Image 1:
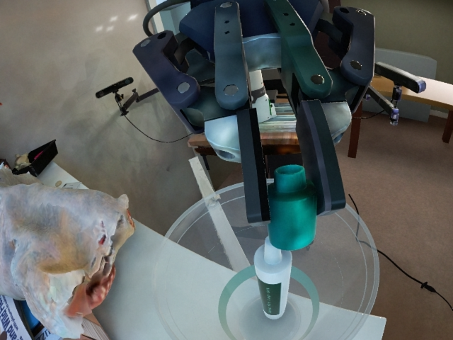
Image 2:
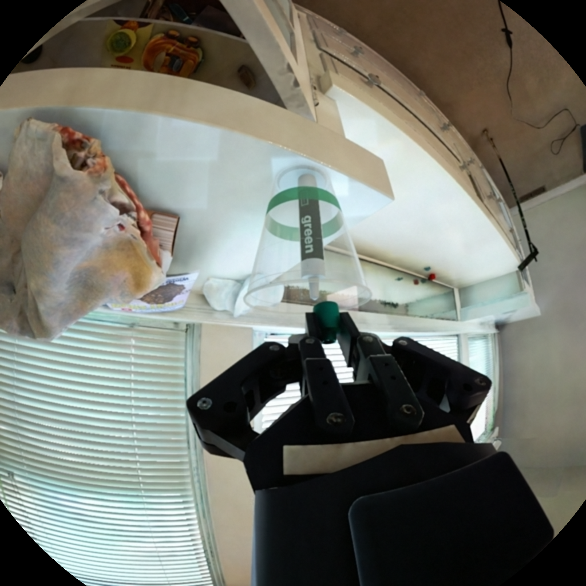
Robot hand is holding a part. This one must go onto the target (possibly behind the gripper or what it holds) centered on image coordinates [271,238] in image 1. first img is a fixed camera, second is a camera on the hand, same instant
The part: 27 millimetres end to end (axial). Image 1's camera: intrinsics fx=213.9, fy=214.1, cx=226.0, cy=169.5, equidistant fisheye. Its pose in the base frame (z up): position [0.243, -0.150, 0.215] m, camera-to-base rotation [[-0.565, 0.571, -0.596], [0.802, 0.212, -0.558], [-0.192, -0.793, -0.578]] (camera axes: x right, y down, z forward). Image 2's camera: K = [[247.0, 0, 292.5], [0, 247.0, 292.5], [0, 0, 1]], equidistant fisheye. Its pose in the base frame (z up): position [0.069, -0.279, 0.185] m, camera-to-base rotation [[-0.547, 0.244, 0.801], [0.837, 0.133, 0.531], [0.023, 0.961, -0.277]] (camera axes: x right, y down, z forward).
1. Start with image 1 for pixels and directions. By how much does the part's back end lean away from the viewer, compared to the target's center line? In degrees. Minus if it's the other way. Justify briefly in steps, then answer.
Leading end at (292, 236)
20 mm back along its center line: (290, 189)
If it were straight, that would be at (293, 199)
The difference has a component of 12.6 px away from the viewer
At about 2.14 px/mm, that's 12.6 / 2.14 = 5.9 mm
Its back end leans asin(5.9 / 20) = 17° that way, so its leading end points toward the viewer
So: 17
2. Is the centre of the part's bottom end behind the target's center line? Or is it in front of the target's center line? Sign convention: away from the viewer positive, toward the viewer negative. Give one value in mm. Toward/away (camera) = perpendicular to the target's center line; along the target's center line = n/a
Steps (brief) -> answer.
Image 1: leading end at (292, 236), target at (271, 238)
Image 2: leading end at (325, 306), target at (314, 299)
Let g be the gap along the axis, d the offset away from image 1's camera, and s the offset to the right in image 1
s ≈ 8.1 mm
In image 1 it looks 0.0 mm out along the axis: 0.57 g + 0.82 d - 0.07 s = 0.0
In image 2 it looks 5.5 mm out along the axis: 0.97 g - 0.24 d + 0.06 s = 5.5
Solving: g = 4.6 mm, d = -2.5 mm
So: -2.5
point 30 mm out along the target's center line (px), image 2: (316, 342)
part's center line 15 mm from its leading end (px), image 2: (327, 325)
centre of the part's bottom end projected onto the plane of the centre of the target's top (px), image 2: (324, 300)
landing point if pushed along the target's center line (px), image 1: (291, 243)
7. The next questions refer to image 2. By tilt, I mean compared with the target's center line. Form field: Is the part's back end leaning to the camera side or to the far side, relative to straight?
The back end leans 17° to the camera side.
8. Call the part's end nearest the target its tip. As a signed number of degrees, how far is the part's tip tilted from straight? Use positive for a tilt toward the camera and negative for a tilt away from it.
-17°
